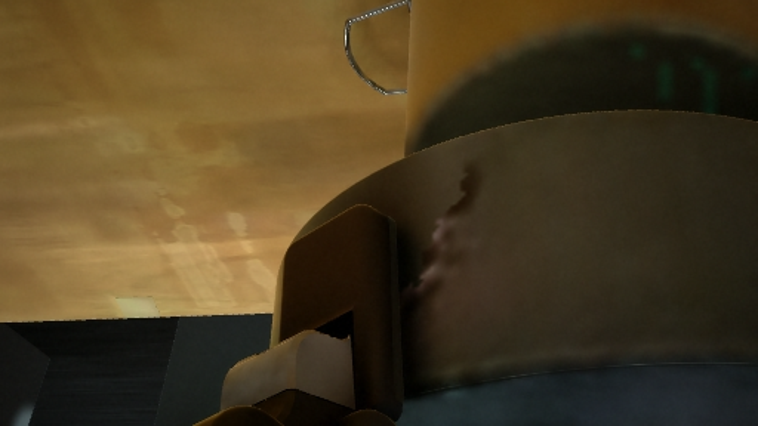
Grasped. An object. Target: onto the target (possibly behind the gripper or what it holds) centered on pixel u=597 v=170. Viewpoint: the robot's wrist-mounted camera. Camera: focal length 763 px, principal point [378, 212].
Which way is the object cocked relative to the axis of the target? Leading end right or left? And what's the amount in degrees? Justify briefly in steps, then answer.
Leading end at [564, 303]
20 mm back along its center line: [576, 380]
If it were straight, that would be at [571, 380]
The difference has a component of 4.5 px right
At about 4.47 px/mm, that's 4.5 / 4.47 = 1.0 mm
Its rear end leans asin(1.0 / 20) = 3° that way, so its leading end points left
Answer: 3 deg left
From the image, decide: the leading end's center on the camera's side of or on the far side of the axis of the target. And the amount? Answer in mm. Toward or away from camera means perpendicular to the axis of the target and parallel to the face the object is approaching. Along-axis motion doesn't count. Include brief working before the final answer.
Leading end at [564, 303], target at [597, 170]
Gap along the axis ≈ 21.6 mm
Pushed straight on, it lands at [558, 229]
Its miss has a component of 54.1 px away from the camera
Scale that way ≈ 2.34 px/mm
Offset = 54.1 / 2.34 = 23.1 mm
Answer: 23.1 mm to the far side
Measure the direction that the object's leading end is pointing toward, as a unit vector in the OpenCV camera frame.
[0.01, -0.82, 0.57]
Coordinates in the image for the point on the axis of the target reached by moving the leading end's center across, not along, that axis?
[608, 249]
